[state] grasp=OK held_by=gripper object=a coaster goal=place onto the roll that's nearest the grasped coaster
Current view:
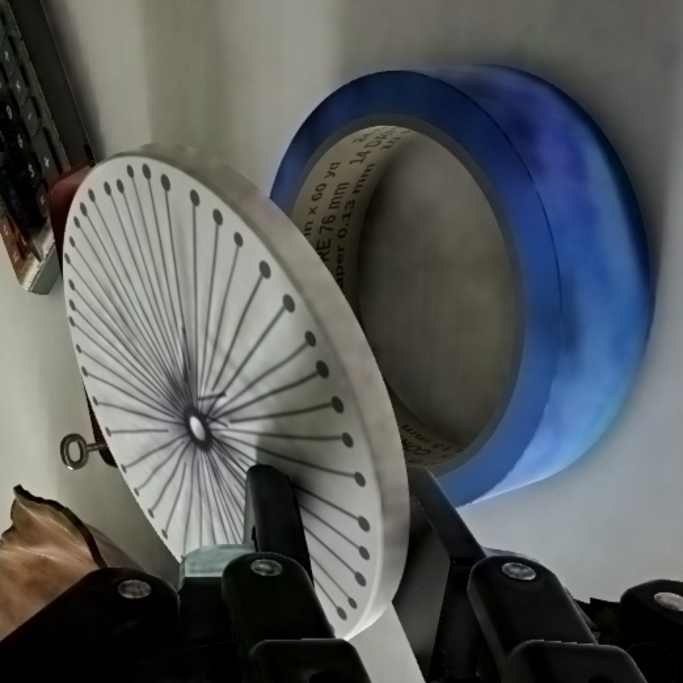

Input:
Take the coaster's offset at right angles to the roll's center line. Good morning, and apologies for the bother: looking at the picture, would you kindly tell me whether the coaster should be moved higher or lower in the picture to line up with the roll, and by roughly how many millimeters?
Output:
Higher, by 13 mm
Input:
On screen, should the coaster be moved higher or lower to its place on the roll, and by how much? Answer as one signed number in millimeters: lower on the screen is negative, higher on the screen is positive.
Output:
+13 mm
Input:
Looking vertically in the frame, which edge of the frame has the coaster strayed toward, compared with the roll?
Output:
The bottom edge
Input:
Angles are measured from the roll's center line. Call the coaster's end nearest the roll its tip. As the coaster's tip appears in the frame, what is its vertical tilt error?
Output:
Tip tilted up
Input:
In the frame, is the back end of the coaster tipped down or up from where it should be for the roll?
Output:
down
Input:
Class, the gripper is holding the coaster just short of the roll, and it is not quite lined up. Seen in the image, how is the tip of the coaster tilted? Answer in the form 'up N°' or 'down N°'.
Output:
up 10.5°
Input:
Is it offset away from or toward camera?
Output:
Toward
